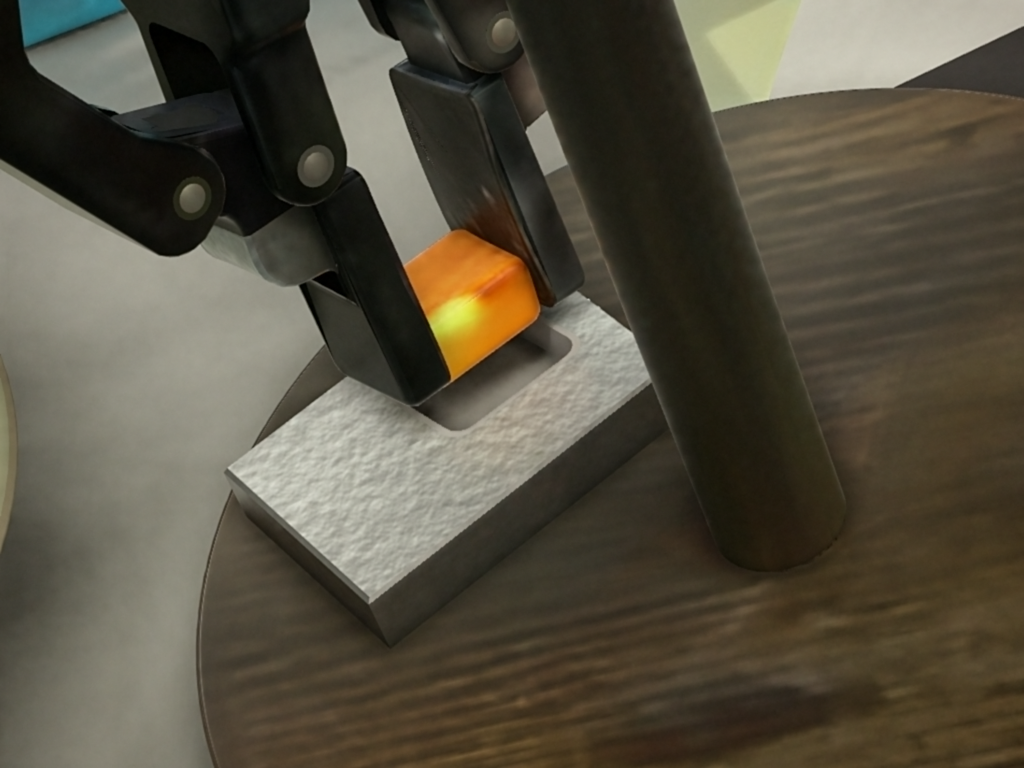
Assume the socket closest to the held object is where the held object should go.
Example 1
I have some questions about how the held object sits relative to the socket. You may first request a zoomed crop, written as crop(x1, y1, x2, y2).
crop(320, 160, 680, 520)
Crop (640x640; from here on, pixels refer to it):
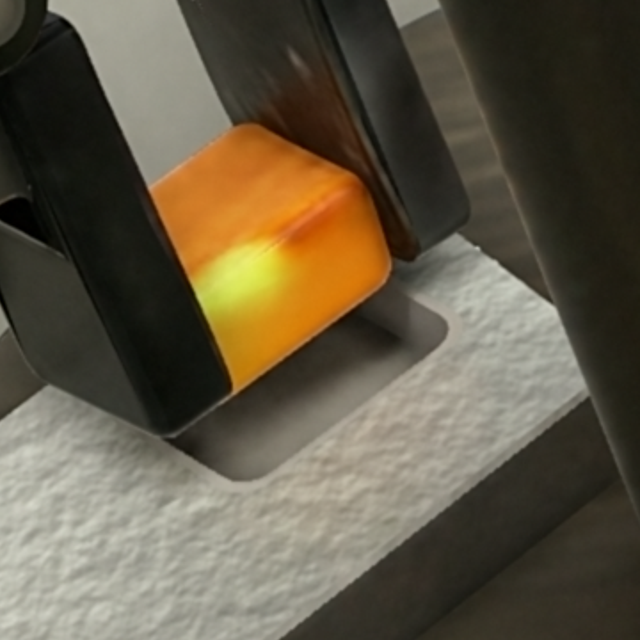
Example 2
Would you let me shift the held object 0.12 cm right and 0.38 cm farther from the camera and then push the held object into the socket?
Not yet. That move goes the wrong way. Swing the held object's top 3° closer to the camera, pivoting on its bottom. Move the held object 0.12 cm right and 0.38 cm closer to the camera. Then slide it straight in.
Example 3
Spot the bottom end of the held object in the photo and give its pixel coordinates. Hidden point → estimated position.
[248, 320]
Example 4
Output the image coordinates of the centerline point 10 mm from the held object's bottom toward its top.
[210, 234]
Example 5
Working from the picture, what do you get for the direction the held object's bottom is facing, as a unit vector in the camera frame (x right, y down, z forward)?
[0.30, 0.69, 0.66]
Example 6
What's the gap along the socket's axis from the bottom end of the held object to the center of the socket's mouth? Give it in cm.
0.29 cm
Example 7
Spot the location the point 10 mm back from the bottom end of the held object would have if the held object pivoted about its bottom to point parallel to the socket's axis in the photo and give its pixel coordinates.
[213, 238]
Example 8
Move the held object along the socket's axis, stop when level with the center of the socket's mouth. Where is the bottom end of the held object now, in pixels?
[259, 344]
